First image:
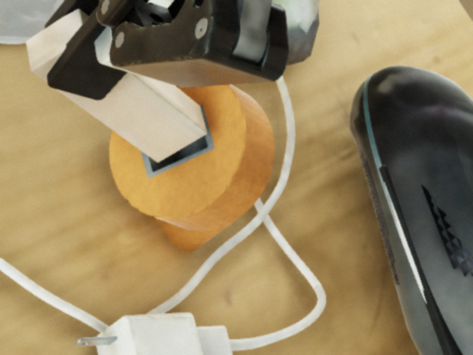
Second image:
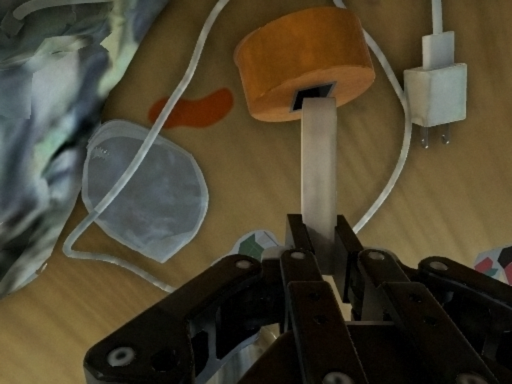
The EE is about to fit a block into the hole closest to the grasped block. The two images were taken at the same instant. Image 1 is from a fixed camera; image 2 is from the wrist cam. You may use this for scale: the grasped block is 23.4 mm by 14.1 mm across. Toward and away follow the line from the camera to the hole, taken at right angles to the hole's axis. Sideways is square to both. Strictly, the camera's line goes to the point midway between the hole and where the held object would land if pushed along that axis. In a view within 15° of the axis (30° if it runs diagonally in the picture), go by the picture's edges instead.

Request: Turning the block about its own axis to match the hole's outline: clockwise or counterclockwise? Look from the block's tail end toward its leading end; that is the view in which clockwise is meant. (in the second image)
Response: Clockwise
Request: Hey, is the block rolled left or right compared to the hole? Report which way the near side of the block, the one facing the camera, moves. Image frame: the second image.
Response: Left
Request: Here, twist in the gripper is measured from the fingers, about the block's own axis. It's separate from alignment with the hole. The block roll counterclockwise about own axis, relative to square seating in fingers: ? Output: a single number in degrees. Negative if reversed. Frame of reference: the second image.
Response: 6
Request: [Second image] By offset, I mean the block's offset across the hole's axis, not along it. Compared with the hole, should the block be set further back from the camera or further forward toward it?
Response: Further back
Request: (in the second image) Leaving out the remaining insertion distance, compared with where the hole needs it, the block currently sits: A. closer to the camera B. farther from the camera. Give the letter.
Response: A
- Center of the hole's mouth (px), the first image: (175, 141)
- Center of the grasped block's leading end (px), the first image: (179, 134)
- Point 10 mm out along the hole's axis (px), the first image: (162, 135)
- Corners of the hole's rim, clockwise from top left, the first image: (143, 136), (197, 110), (208, 147), (152, 172)
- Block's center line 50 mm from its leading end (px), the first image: (99, 73)
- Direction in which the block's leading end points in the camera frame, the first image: [0.53, 0.41, 0.75]
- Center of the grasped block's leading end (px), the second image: (317, 105)
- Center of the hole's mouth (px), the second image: (311, 98)
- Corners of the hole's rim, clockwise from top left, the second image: (298, 91), (333, 83), (322, 104), (292, 110)
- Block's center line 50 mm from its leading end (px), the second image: (317, 215)
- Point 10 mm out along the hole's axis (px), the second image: (316, 118)
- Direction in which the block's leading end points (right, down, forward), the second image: [0.01, -1.00, 0.08]
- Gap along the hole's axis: 5.8 mm
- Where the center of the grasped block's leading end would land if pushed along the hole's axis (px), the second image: (314, 93)
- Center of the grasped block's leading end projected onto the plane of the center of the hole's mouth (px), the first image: (186, 138)
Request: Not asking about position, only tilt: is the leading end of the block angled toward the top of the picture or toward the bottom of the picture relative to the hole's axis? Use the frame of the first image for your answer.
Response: Down
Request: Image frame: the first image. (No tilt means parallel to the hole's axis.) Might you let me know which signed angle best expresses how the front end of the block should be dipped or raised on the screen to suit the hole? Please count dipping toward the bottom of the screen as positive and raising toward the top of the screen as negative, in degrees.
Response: -8°
